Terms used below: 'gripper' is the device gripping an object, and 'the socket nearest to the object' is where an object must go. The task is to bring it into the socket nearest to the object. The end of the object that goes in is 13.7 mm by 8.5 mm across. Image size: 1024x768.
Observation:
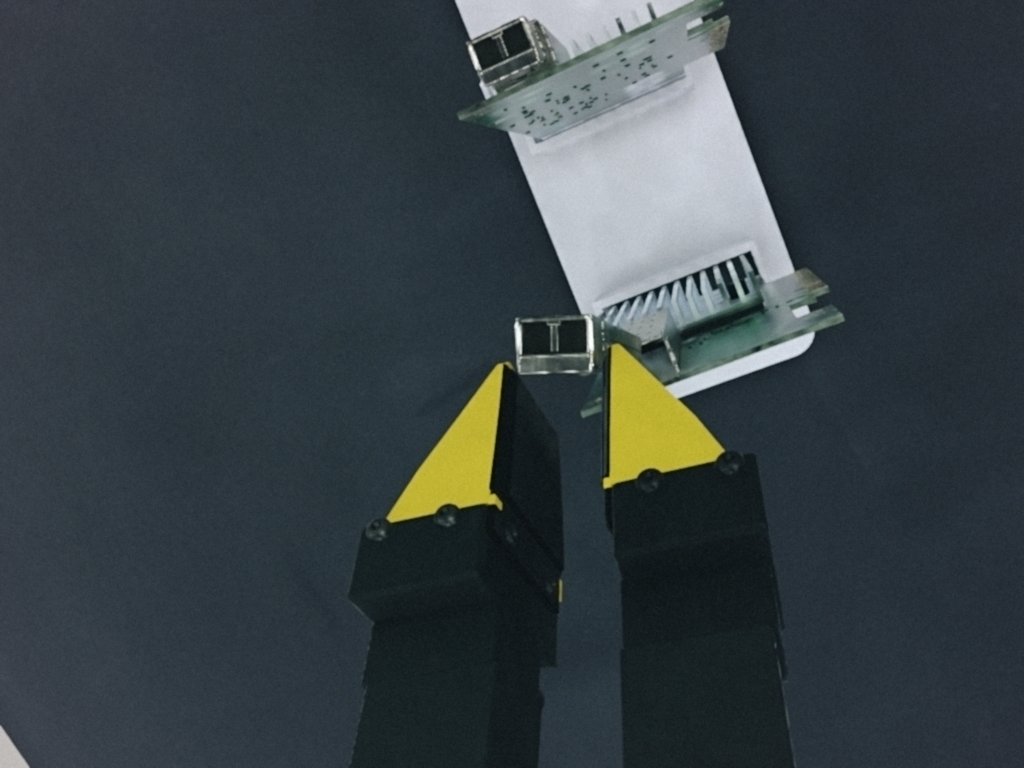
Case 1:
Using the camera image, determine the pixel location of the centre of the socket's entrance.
(641, 367)

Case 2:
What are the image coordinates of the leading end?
(612, 356)

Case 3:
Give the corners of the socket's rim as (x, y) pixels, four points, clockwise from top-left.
(605, 358), (662, 336), (678, 375), (621, 397)

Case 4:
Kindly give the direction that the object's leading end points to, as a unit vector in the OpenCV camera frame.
[0.28, 0.02, 0.96]

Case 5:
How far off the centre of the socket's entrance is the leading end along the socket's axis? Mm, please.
Unclear when looking along the axis: roughly 0 to 10 mm. A side view would help.

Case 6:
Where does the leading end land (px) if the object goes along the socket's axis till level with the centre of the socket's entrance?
(613, 354)

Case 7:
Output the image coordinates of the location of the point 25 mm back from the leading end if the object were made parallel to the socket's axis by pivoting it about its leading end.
(602, 379)

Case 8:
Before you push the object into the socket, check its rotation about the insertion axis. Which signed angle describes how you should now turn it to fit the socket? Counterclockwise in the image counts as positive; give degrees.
+19°

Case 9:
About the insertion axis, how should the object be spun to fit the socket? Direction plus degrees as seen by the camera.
CCW 19°

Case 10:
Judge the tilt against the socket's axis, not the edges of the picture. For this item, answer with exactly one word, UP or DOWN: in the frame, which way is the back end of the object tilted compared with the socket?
UP

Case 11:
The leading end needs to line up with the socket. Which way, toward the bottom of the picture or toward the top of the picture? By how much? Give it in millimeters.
2.9 mm down

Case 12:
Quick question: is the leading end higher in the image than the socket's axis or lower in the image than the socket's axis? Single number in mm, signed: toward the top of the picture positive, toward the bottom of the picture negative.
+2.9

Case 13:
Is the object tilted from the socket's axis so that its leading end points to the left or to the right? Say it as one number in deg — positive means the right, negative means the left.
+6

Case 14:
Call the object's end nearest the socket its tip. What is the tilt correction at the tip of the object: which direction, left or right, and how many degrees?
Left, 6°

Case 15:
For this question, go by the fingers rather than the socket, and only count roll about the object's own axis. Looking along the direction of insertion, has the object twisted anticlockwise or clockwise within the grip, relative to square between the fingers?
clockwise

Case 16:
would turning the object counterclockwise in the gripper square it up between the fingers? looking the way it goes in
yes
